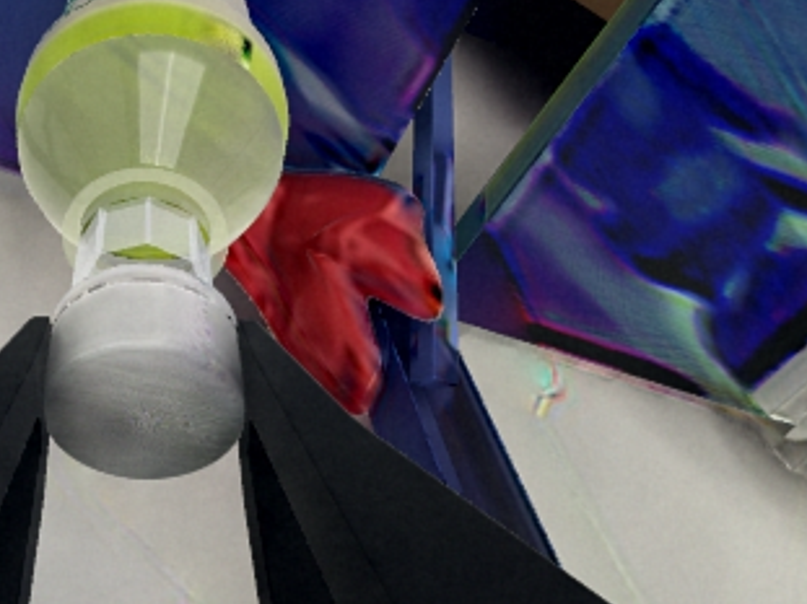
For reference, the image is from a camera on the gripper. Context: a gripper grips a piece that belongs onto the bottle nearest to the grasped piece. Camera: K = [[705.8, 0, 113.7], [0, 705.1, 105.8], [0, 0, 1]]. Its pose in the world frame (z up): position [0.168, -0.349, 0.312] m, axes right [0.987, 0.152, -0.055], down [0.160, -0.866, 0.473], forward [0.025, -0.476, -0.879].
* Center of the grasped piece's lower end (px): (144, 335)
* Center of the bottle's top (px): (143, 292)
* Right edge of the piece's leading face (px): (237, 338)
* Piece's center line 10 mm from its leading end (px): (143, 385)
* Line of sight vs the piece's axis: 47 deg
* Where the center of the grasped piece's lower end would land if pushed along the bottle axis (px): (144, 300)
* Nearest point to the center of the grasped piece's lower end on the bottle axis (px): (142, 327)
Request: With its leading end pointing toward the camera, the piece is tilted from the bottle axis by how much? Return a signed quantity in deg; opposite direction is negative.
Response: 0
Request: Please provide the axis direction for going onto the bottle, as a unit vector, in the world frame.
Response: [0.00, 0.00, -1.00]
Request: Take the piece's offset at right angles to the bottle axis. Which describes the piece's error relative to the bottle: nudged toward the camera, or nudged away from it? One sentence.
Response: It's nudged away from the camera.
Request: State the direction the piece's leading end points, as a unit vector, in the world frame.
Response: [-0.01, 0.00, -1.00]
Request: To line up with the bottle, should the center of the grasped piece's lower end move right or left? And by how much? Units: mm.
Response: 0.3 mm left
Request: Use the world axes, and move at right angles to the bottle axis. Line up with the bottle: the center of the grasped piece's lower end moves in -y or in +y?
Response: +y
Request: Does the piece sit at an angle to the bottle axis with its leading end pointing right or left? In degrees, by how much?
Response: 1 deg left
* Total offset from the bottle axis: 1.9 mm
